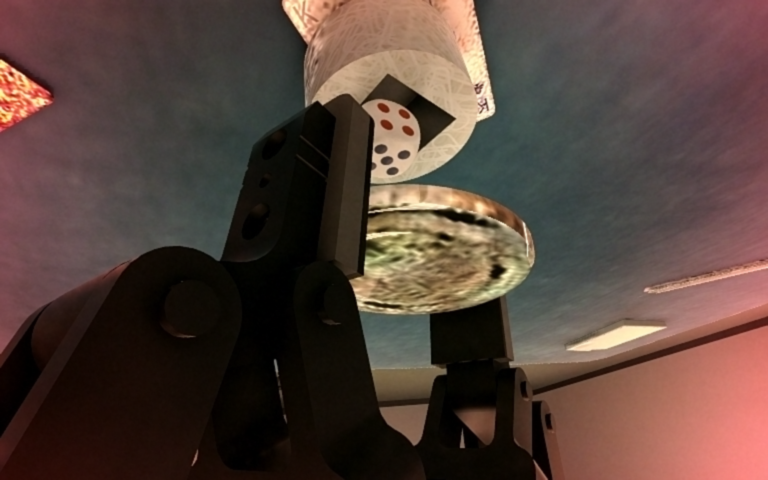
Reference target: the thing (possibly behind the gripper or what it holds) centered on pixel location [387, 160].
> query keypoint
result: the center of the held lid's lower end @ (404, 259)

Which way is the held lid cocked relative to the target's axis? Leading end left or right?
Right
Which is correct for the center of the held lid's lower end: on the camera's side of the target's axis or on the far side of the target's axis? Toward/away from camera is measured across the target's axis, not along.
Camera's side
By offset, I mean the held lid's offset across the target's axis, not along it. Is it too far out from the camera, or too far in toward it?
Too far in toward the camera, 3.8 mm.
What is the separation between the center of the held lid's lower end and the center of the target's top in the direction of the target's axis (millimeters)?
36.0 mm
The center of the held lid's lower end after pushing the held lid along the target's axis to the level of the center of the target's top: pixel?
(385, 151)
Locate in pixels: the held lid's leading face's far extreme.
(411, 303)
